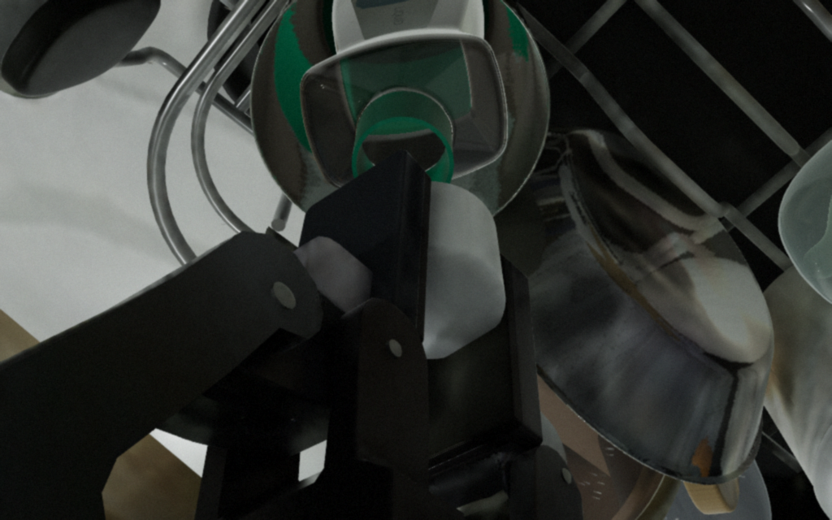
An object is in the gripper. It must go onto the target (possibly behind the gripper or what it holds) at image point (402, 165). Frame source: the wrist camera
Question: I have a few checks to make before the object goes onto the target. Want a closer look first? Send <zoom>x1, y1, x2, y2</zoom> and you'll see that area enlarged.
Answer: <zoom>280, 80, 550, 350</zoom>
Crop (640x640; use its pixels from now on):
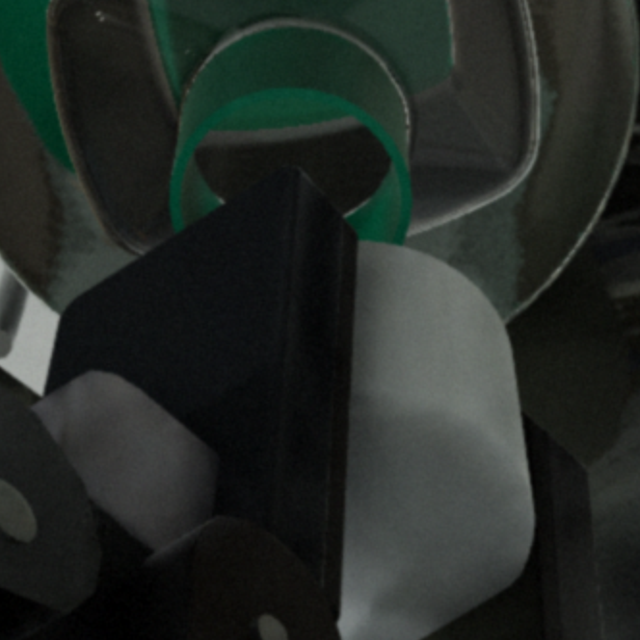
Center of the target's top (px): [290, 203]
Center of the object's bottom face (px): [351, 375]
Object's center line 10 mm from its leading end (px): [355, 462]
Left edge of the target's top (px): [168, 203]
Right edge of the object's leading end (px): [513, 374]
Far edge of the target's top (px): [291, 313]
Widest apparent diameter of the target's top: 242 px
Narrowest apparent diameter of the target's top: 222 px
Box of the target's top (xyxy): [170, 89, 413, 312]
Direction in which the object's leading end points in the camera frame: [-0.02, -0.61, 0.79]
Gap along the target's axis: 28 mm
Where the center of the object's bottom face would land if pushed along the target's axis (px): [346, 222]
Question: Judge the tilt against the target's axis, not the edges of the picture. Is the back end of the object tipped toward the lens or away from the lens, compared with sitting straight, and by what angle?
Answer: Away from the lens, 8°
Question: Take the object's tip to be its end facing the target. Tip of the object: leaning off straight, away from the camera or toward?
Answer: Toward
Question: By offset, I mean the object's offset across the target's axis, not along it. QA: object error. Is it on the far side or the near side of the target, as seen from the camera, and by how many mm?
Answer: Far side, 2 mm
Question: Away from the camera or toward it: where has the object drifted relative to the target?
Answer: Away from it
